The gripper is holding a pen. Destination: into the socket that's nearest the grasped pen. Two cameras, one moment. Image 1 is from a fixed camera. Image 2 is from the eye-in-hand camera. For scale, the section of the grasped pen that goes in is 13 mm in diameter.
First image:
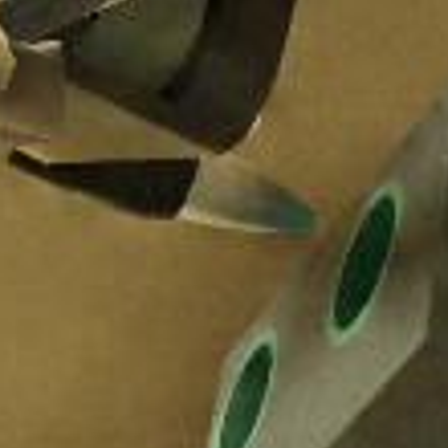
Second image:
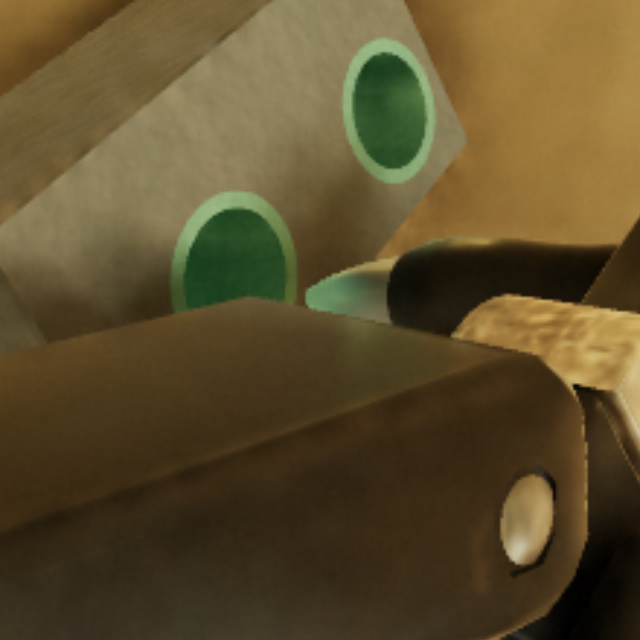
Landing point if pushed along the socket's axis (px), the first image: (358, 236)
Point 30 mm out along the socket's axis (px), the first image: (132, 181)
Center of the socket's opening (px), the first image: (364, 263)
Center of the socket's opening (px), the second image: (237, 278)
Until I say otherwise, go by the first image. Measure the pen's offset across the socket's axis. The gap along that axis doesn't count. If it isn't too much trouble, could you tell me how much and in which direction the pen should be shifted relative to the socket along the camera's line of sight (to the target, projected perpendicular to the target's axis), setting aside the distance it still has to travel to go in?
6.9 mm toward the camera
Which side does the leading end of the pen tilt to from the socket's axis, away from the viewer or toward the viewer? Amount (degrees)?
0.0°
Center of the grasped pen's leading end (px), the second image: (310, 297)
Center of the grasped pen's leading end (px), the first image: (314, 221)
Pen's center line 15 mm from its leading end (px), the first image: (199, 182)
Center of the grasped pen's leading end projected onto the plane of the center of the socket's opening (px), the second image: (277, 297)
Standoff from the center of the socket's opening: 5.8 mm
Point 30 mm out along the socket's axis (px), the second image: (428, 277)
